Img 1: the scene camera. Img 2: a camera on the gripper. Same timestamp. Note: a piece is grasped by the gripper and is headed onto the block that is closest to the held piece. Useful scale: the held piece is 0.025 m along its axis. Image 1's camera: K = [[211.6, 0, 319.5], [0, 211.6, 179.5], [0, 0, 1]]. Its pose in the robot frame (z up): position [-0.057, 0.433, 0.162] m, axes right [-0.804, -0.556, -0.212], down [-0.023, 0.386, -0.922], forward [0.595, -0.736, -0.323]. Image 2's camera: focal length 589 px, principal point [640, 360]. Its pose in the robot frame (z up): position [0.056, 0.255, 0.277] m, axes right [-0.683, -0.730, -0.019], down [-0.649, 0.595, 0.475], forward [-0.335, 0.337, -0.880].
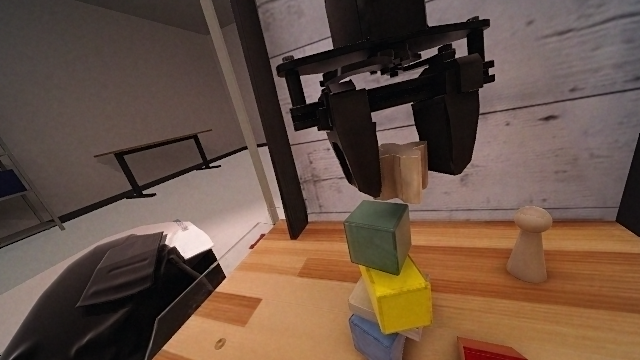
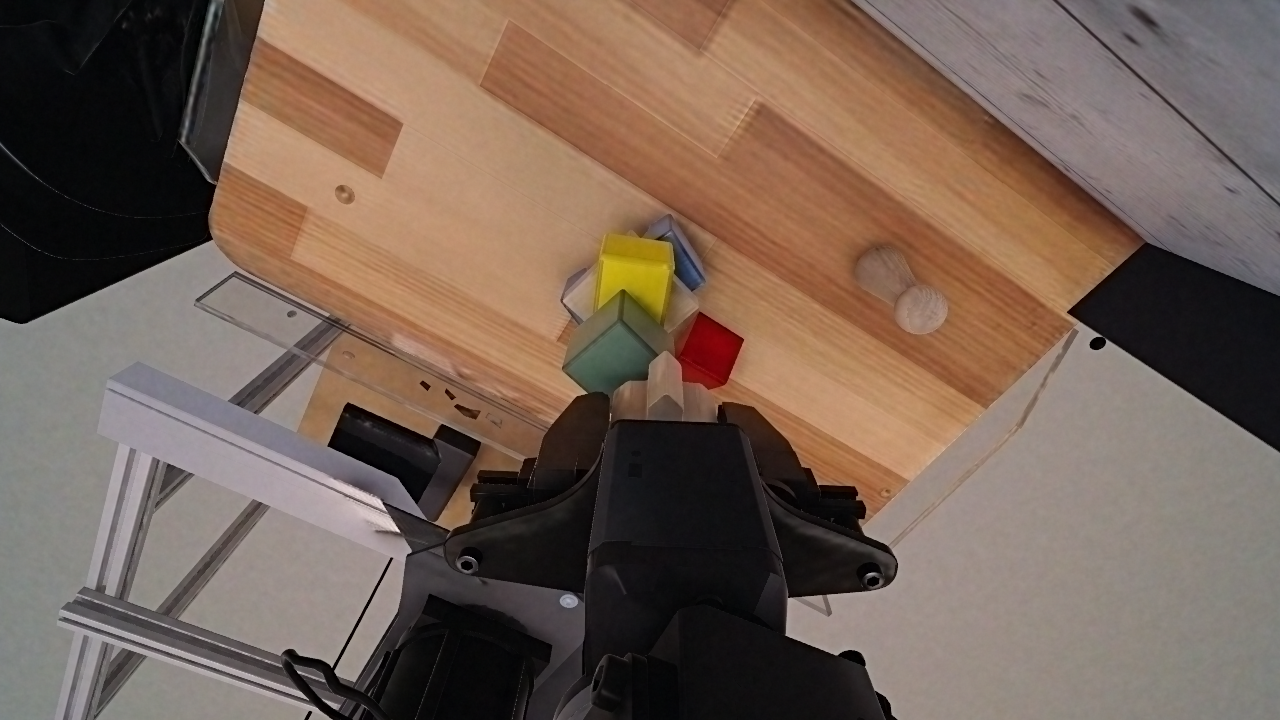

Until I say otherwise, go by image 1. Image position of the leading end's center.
[400, 191]
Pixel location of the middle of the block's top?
[375, 212]
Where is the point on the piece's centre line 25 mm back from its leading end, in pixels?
[397, 148]
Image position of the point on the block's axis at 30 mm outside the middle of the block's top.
[368, 163]
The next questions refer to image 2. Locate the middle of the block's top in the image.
[618, 373]
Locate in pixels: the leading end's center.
[663, 394]
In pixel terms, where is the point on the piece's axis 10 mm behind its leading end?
[663, 411]
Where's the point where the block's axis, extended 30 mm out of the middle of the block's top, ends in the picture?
[613, 422]
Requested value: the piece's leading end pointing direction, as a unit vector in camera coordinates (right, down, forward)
[0.03, -0.51, 0.86]
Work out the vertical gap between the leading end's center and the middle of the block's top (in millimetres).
9 mm
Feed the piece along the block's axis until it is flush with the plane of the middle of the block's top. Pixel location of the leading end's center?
[663, 379]
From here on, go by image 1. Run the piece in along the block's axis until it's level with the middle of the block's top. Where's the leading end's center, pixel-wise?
[402, 206]
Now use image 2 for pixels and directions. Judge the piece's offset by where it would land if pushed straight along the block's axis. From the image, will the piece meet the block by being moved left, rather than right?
Yes
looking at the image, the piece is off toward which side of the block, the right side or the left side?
the right side
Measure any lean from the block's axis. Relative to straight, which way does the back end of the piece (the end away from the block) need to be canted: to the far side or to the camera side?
Camera side
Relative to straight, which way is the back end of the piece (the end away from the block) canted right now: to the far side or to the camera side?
Far side
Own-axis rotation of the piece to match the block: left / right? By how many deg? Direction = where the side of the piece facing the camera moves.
0 degrees
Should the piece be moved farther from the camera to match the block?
No
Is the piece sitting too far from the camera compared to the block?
Yes
